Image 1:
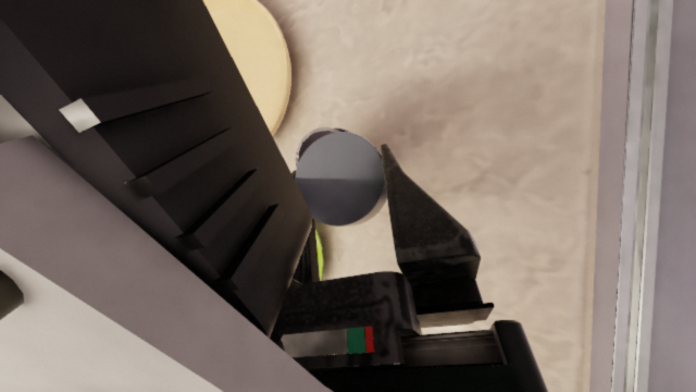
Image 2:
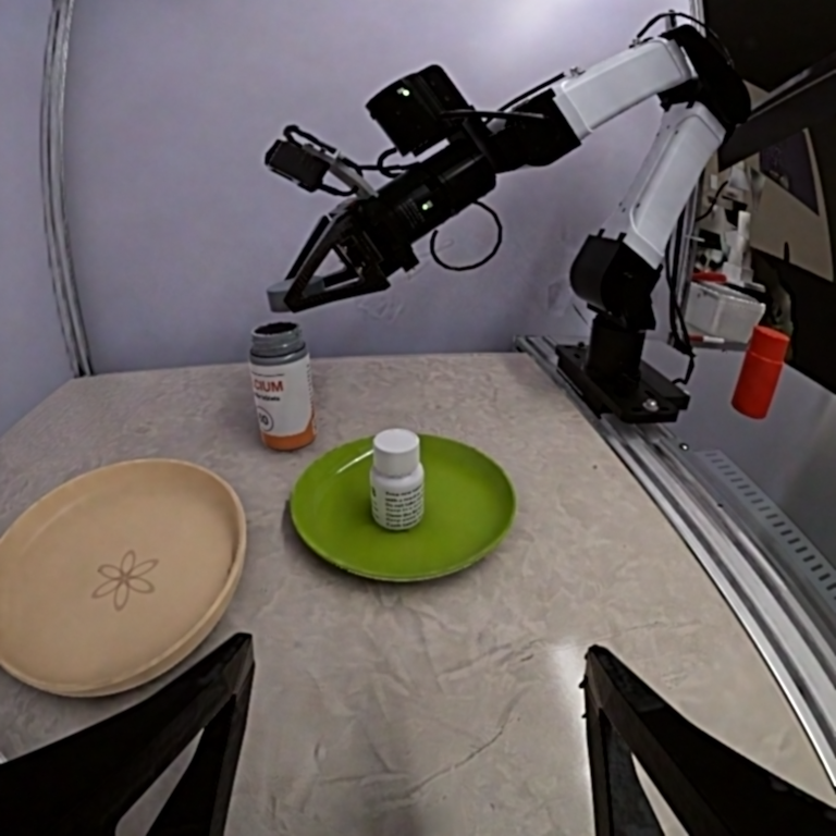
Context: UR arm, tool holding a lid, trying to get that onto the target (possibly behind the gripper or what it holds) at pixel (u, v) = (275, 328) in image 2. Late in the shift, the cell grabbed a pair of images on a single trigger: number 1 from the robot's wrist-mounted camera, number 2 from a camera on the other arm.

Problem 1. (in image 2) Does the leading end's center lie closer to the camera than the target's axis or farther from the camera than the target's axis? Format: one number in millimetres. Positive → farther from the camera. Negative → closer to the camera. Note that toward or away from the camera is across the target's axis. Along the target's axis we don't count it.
17.0

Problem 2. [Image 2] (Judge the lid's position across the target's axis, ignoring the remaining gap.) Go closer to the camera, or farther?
Closer.

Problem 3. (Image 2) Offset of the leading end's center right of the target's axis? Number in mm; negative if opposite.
21.0

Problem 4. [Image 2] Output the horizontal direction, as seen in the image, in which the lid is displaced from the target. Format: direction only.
right

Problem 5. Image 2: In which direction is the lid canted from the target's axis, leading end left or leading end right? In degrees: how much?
right, 7°

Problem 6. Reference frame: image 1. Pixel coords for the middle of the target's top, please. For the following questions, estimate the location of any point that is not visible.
(323, 158)

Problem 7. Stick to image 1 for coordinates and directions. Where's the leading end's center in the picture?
(347, 183)

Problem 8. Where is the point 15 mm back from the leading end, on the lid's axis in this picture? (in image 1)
(338, 178)

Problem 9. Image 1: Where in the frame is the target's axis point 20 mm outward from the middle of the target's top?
(310, 153)

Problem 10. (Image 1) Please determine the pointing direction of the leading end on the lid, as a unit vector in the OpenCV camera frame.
[0.30, 0.11, 0.95]

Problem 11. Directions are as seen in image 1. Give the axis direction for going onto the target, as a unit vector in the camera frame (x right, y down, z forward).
[0.27, 0.00, 0.96]

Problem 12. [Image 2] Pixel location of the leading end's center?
(298, 303)

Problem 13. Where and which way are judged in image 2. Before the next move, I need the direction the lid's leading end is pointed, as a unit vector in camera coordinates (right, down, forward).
[0.10, 0.85, 0.52]

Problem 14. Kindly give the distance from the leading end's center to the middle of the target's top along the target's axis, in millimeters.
14.7 mm

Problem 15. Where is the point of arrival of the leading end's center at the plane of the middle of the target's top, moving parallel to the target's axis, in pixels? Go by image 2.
(299, 319)

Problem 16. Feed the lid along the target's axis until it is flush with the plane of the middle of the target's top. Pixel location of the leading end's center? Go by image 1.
(353, 184)

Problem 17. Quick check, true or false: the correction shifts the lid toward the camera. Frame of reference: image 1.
False
